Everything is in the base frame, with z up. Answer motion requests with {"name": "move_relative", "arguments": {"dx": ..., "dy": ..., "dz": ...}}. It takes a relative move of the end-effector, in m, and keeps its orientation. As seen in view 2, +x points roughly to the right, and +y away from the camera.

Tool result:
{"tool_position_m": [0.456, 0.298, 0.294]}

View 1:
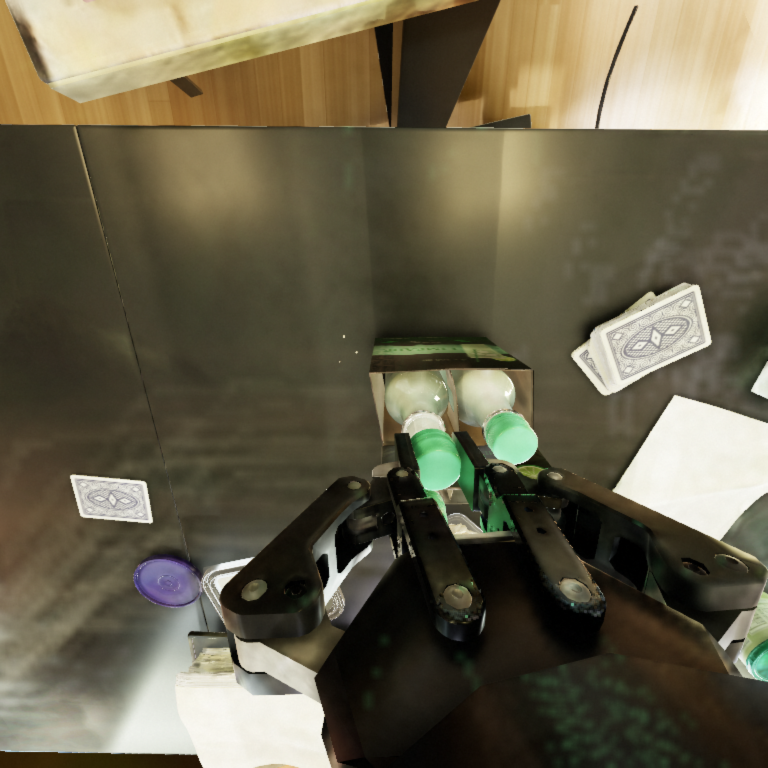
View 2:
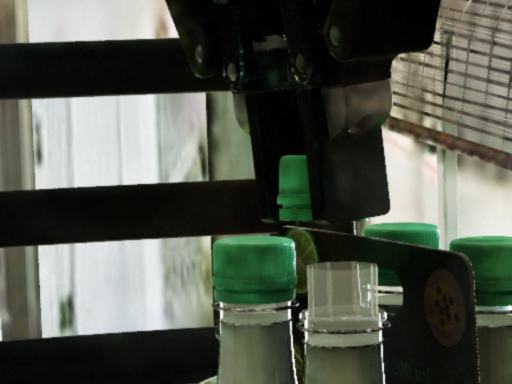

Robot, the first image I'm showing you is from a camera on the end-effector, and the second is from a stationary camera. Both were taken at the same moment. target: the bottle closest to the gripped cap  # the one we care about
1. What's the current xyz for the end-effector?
[0.456, 0.298, 0.294]
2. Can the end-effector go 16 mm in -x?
{"name": "move_relative", "arguments": {"dx": -0.016, "dy": 0.000, "dz": 0.000}}
